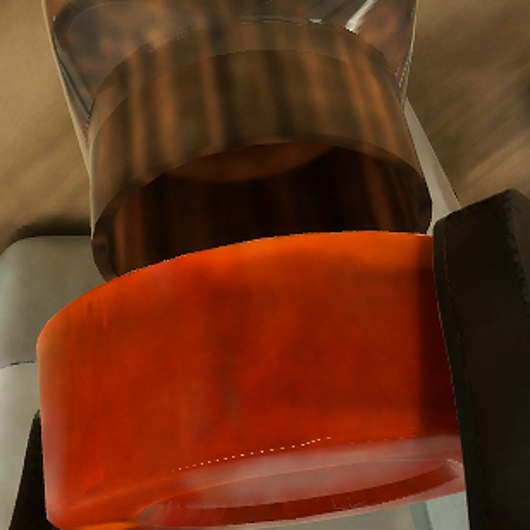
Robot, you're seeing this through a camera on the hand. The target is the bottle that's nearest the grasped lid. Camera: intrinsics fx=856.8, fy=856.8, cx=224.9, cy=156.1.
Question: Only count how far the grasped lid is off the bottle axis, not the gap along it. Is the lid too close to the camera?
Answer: Yes.
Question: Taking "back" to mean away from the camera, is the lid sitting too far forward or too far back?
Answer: too far forward
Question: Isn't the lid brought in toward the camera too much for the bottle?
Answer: Yes
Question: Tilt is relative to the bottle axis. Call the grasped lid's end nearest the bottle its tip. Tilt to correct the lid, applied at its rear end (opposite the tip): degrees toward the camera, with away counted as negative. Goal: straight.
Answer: 8.7°
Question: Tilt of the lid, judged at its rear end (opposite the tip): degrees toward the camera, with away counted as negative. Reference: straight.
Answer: -8.7°
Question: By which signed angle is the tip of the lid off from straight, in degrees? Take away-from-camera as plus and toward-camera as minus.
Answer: -8.7°
